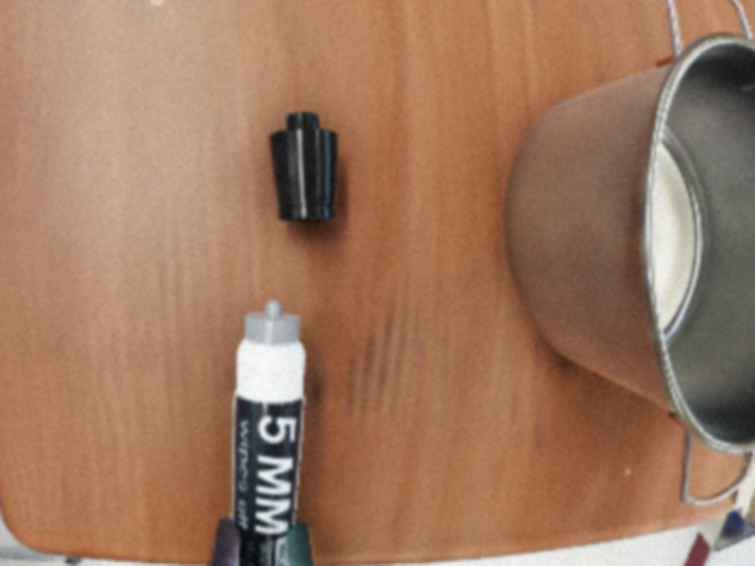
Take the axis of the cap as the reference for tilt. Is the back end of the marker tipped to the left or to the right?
left

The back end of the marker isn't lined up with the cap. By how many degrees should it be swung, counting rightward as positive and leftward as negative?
+4.0°

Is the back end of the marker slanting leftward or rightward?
It slants leftward.

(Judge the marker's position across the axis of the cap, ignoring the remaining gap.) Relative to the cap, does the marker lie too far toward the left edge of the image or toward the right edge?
It lies too far toward the left edge.

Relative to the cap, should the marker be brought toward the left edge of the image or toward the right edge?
It should be brought toward the right edge.

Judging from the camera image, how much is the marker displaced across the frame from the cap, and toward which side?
9 mm toward the left
